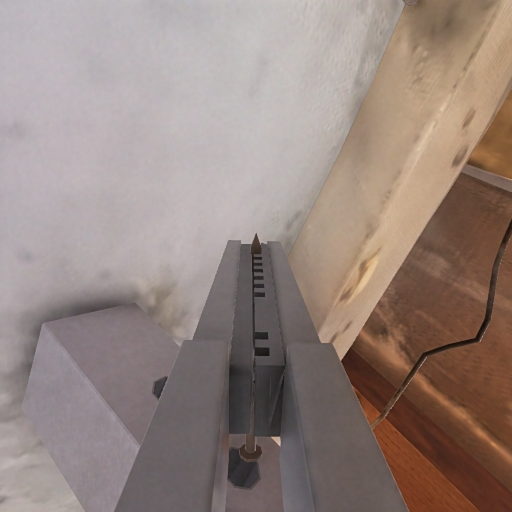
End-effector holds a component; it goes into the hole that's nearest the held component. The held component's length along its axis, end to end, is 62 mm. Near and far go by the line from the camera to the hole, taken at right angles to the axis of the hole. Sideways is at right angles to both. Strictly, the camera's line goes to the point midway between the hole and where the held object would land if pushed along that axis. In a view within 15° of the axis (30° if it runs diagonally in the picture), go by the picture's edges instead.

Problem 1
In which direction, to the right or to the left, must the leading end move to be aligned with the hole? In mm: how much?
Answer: 0.4 mm left
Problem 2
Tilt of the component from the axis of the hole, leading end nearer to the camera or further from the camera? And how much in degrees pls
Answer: 2 deg nearer
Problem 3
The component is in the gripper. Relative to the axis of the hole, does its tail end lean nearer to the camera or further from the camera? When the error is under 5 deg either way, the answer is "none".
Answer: none
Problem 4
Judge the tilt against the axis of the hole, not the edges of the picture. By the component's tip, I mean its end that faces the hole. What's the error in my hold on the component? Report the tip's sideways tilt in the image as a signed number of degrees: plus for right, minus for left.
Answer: 25°
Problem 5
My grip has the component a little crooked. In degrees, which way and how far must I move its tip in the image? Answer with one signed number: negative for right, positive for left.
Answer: 25°
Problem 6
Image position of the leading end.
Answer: (250, 453)
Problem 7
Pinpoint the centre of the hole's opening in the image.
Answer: (240, 467)
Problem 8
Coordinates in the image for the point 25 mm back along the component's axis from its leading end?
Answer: (252, 370)
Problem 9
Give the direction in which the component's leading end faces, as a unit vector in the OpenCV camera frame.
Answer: [-0.03, 0.99, 0.17]
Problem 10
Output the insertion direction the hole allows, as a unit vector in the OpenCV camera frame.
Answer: [-0.40, 0.85, 0.34]
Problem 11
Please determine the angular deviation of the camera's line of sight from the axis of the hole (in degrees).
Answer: 42
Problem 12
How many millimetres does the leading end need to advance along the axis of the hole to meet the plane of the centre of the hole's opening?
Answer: 6.1 mm
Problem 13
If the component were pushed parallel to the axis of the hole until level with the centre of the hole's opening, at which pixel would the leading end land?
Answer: (242, 467)
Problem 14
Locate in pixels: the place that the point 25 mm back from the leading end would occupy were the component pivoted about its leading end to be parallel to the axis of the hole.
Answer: (289, 389)
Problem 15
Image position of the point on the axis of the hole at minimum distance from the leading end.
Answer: (249, 453)
